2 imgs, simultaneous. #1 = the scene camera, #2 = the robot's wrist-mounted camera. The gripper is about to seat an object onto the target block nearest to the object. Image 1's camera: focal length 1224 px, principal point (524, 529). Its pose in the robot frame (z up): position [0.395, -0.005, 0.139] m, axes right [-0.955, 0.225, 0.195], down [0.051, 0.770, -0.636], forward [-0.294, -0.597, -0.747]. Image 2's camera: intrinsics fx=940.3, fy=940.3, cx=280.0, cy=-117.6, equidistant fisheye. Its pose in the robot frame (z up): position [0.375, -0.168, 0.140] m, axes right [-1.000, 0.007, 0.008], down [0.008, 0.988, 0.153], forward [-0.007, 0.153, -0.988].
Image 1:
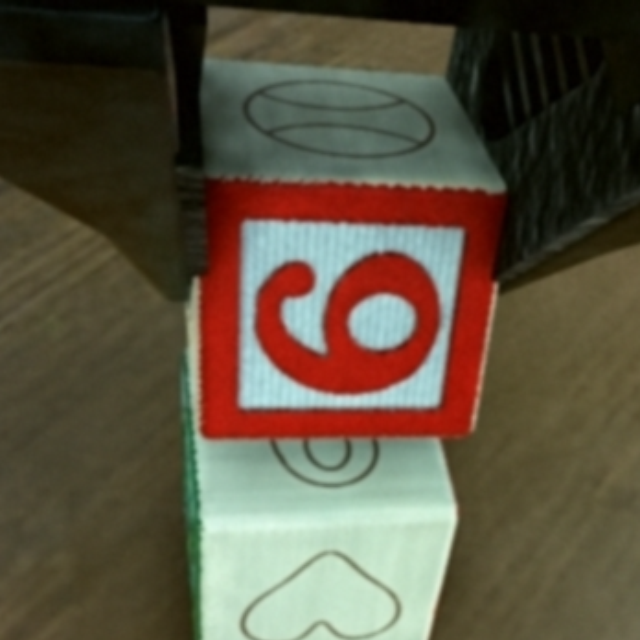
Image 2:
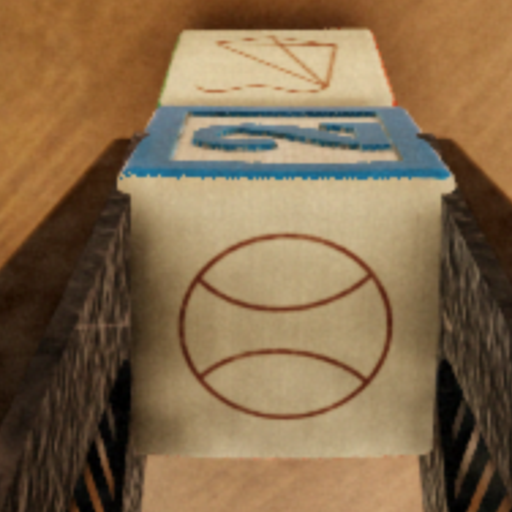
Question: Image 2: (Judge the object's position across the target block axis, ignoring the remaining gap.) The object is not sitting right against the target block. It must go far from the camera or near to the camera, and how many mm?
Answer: Far from the camera, by 1.7 mm.
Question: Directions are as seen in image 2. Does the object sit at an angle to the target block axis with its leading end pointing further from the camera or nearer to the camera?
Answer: Further
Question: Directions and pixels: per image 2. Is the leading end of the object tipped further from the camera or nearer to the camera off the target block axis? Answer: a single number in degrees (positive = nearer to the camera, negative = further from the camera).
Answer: -10
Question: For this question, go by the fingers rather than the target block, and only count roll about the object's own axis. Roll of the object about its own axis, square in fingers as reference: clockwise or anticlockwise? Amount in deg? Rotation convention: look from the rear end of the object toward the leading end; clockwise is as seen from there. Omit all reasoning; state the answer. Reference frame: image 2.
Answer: 0°
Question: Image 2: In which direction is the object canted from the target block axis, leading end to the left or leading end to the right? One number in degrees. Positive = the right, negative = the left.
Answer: -1
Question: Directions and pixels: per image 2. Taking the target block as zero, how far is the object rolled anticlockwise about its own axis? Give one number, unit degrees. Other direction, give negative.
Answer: -1
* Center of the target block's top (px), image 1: (317, 423)
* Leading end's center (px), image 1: (323, 368)
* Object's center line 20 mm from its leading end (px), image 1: (334, 210)
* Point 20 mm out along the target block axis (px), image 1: (330, 294)
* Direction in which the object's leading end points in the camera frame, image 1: [-0.16, 0.77, 0.62]
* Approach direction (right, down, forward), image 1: [-0.20, 0.64, 0.75]
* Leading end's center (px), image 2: (280, 224)
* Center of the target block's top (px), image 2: (277, 208)
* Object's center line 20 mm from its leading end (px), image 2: (283, 288)
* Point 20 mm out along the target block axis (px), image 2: (278, 293)
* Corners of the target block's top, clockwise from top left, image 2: (154, 101), (397, 99), (389, 300), (166, 302)
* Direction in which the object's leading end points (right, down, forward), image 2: [-0.02, 0.03, 1.00]
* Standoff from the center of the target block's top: 7.4 mm
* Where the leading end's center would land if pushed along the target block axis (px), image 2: (279, 196)
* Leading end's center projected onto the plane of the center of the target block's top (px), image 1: (318, 413)
